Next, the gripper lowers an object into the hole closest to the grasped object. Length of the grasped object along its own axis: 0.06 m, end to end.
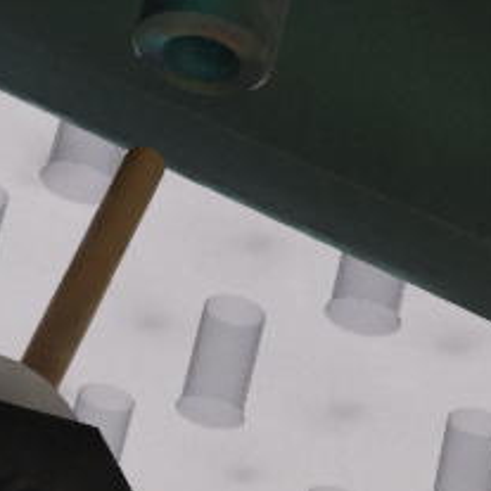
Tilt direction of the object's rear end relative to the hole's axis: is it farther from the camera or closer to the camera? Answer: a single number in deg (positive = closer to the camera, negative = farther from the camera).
21
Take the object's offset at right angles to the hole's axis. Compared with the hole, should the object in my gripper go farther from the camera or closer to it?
It should go closer to the camera.
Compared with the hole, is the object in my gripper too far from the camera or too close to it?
It's too far from the camera.
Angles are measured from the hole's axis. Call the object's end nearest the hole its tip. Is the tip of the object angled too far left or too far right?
Too far right
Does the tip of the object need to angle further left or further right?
Further left
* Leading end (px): (146, 160)
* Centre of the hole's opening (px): (200, 58)
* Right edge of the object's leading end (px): (166, 168)
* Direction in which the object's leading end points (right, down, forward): [0.27, -0.54, 0.79]
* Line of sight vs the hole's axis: 58 degrees
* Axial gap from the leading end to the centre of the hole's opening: 1.6 mm
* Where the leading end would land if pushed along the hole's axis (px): (152, 138)
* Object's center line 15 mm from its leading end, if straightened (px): (84, 387)
